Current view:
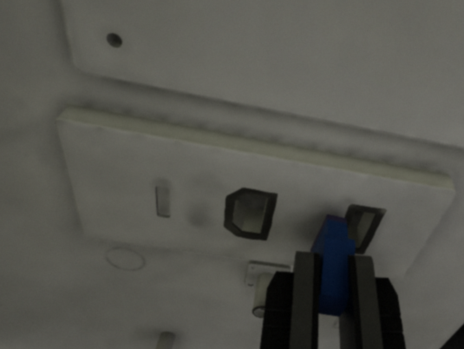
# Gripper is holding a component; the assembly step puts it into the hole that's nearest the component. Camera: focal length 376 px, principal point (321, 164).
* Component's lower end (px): (327, 234)
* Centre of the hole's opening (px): (357, 231)
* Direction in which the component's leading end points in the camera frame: [-0.01, -0.63, 0.78]
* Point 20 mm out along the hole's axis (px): (362, 282)
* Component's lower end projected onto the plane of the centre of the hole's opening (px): (327, 227)

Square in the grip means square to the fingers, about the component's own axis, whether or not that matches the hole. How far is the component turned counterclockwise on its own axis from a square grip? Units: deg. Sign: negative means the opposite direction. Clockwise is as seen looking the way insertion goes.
-10.9

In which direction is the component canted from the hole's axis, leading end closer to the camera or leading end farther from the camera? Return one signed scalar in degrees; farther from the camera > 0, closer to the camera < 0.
+0.7

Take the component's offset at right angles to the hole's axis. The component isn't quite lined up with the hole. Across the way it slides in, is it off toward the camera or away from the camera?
toward

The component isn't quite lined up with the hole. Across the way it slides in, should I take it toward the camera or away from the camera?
away

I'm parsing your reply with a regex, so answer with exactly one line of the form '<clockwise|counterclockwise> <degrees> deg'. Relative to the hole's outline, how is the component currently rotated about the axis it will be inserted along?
clockwise 4.5 deg

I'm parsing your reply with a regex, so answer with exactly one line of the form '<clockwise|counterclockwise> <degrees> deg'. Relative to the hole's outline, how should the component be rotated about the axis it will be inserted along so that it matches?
counterclockwise 4.5 deg

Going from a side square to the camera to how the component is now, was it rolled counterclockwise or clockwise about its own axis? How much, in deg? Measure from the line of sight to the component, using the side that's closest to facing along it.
Clockwise, 19.9°

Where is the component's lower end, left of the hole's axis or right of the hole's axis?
Left

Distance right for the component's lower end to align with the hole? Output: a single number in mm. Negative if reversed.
+10
